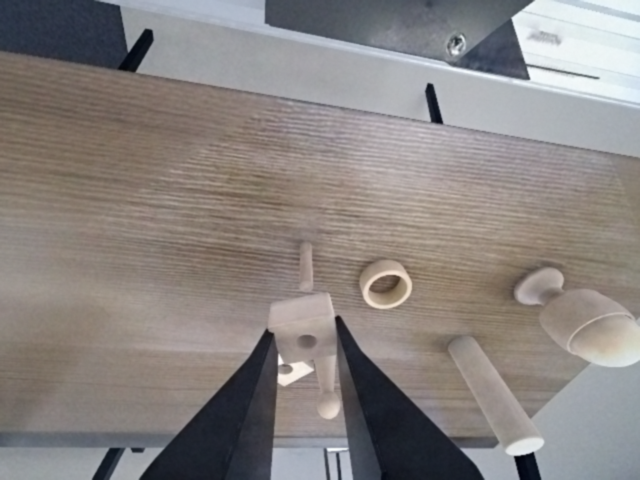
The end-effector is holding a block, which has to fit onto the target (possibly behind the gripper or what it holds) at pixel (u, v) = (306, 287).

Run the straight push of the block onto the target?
Yes. It's lined up and straight, so slide it straight on.
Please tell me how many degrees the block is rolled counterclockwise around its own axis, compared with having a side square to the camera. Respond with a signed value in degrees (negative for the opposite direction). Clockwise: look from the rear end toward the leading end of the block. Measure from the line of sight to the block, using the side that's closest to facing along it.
12
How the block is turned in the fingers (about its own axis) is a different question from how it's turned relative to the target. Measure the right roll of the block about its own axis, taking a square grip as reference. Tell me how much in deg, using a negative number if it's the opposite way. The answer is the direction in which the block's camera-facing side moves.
-10
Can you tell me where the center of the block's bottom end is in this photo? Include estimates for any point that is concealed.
(306, 316)
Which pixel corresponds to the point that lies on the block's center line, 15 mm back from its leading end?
(306, 340)
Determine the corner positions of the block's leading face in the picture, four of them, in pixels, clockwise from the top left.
(270, 302), (329, 290), (338, 329), (285, 339)
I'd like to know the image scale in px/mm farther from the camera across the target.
1.3
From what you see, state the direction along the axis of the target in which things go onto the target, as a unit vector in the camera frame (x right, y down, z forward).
[-0.05, -0.48, 0.87]
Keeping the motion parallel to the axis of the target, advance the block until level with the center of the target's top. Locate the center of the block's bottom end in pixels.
(305, 286)
